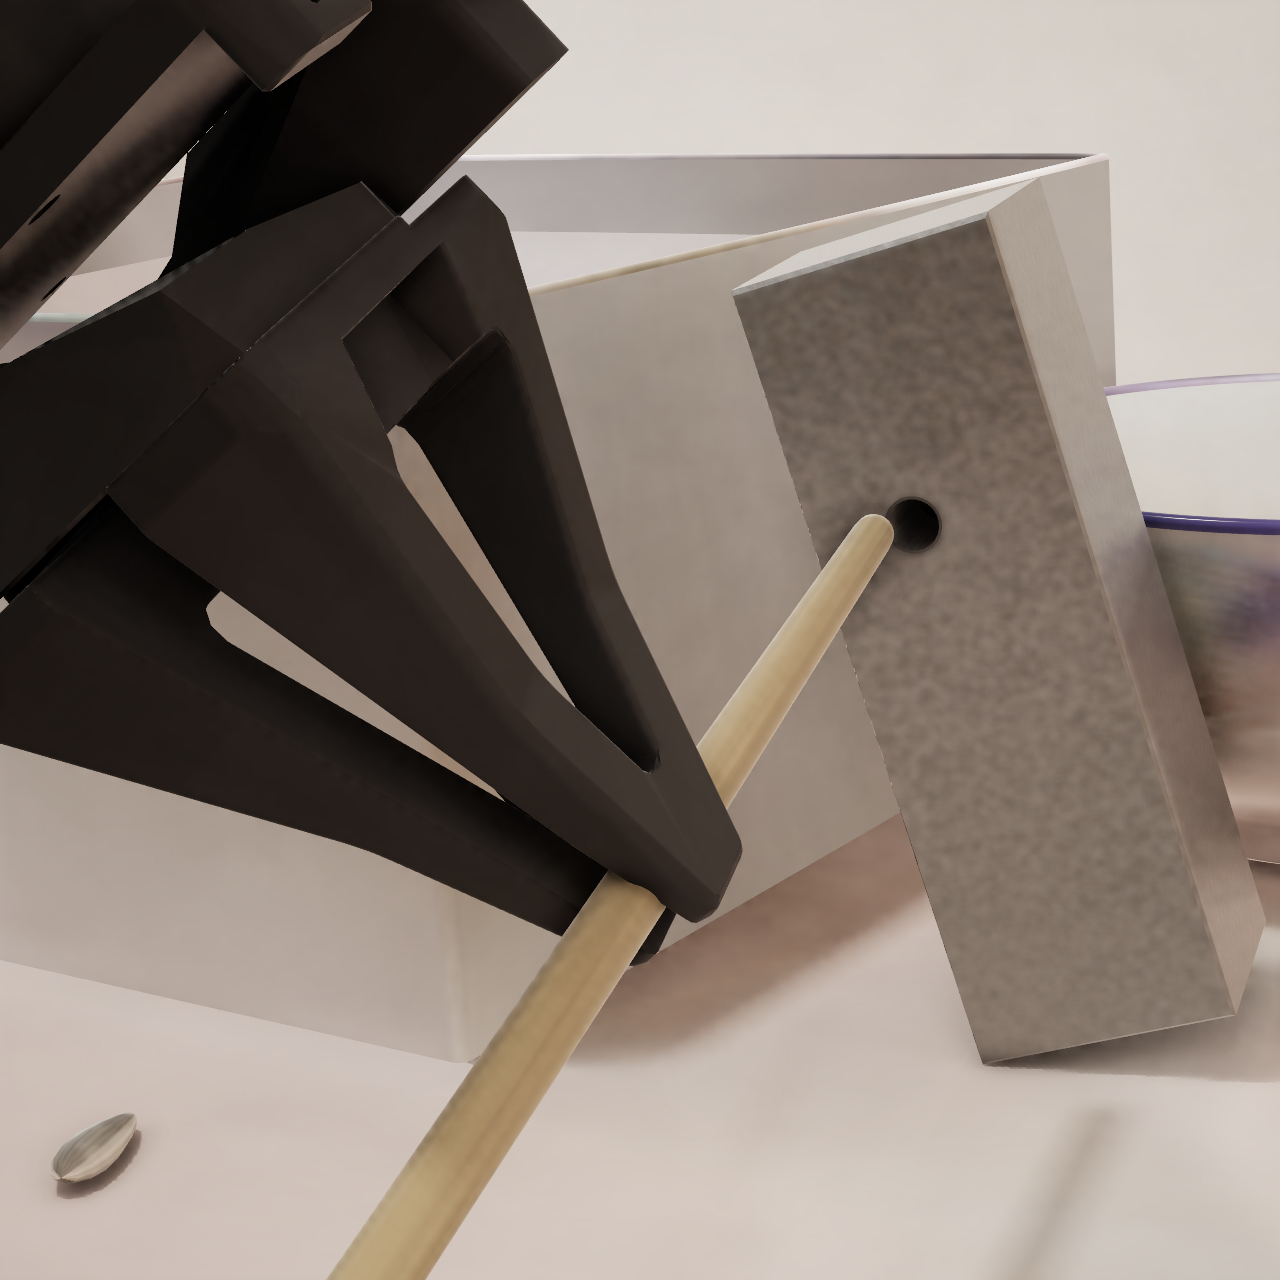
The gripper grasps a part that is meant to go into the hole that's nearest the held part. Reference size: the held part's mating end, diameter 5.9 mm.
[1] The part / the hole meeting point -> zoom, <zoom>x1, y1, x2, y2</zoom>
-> <zoom>800, 420, 1010, 630</zoom>
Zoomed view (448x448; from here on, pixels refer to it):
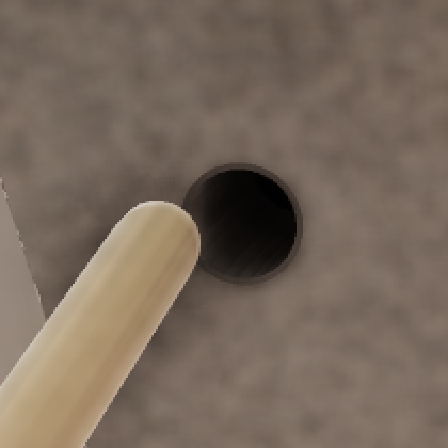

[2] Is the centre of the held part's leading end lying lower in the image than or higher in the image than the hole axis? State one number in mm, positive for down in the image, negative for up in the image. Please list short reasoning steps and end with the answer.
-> Leading end at (163, 234), hole at (241, 224)
Gap along the axis ≈ 12.1 mm
Pushed straight in, it lands at (205, 192)
Its miss has a component of 28.7 px up in the image
Scale that way ≈ 14.65 px/mm
Offset = 28.7 / 14.65 = 2.0 mm
Final answer: -2.0

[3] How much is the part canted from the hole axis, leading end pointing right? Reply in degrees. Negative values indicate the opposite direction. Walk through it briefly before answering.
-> Leading end at (163, 234)
20 mm back along its center line: (89, 346)
If it were straight, that would be at (86, 310)
The difference has a component of 2.6 px right
At about 15.8 px/mm, that's 2.6 / 15.8 = 0.2 mm
Its tail end leans asin(0.2 / 20) = 1° that way, so its leading end points left
Final answer: -1

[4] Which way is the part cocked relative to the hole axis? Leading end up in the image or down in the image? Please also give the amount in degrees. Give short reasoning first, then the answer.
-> Leading end at (163, 234)
20 mm back along its center line: (89, 346)
If it were straight, that would be at (86, 310)
The difference has a component of 36.0 px down in the image
At about 15.66 px/mm, that's 36.0 / 15.66 = 2.3 mm
Its tail end leans asin(2.3 / 20) = 7° that way, so its leading end points up in the image
Final answer: up, 7°
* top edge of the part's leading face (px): (163, 194)
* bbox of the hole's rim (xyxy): [186, 169, 296, 278]
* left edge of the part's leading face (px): (121, 231)
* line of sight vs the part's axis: 24°
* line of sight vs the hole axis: 19°
